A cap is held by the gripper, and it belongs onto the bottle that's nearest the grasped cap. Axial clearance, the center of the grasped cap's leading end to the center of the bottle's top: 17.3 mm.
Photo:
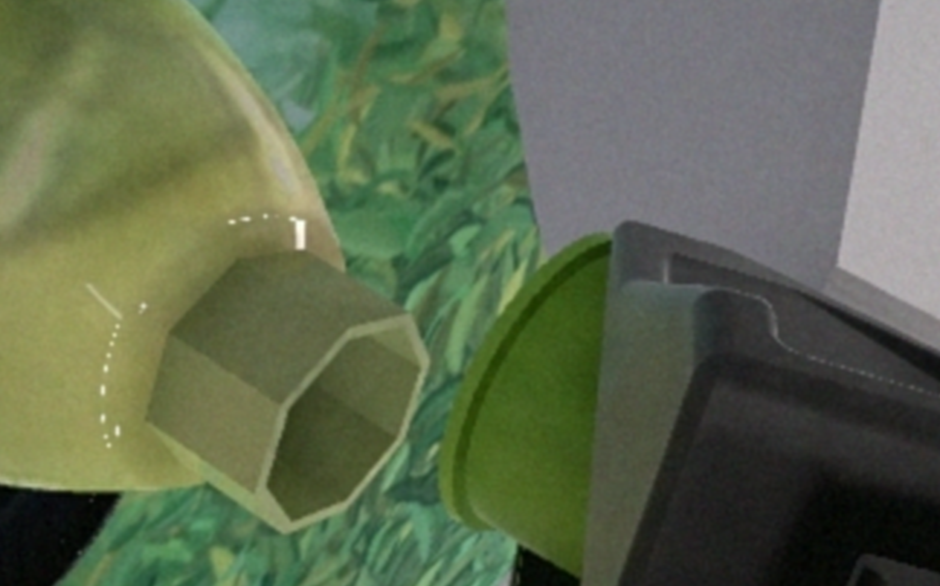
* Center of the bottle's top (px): (347, 424)
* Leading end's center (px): (543, 381)
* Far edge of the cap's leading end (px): (591, 418)
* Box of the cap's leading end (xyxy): [438, 232, 637, 524]
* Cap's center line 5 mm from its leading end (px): (584, 404)
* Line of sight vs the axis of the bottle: 62°
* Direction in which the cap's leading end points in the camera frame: [-0.81, -0.47, 0.34]
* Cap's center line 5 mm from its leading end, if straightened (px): (584, 405)
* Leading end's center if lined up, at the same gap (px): (475, 507)
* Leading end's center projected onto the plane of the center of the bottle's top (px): (411, 302)
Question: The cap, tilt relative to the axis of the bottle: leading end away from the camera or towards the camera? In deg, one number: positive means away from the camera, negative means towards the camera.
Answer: 1
